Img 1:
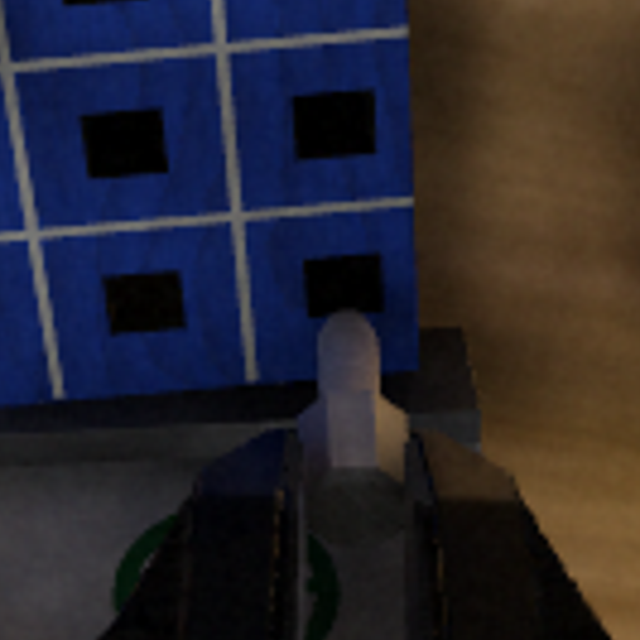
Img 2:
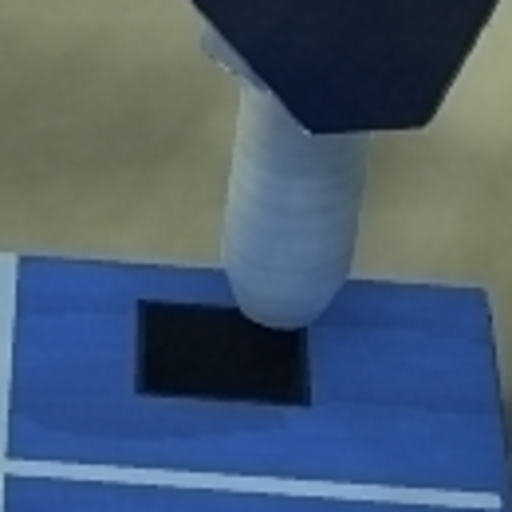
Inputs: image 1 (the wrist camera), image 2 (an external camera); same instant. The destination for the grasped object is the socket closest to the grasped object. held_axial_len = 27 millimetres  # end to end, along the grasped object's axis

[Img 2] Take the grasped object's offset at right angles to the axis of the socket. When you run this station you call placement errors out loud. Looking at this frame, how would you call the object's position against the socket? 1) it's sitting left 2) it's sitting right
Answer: 2
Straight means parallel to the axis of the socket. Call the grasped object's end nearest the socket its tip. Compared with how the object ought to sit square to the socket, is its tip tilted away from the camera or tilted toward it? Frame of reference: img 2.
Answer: Away from the camera
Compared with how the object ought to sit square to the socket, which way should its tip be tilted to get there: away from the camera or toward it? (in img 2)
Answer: Toward it
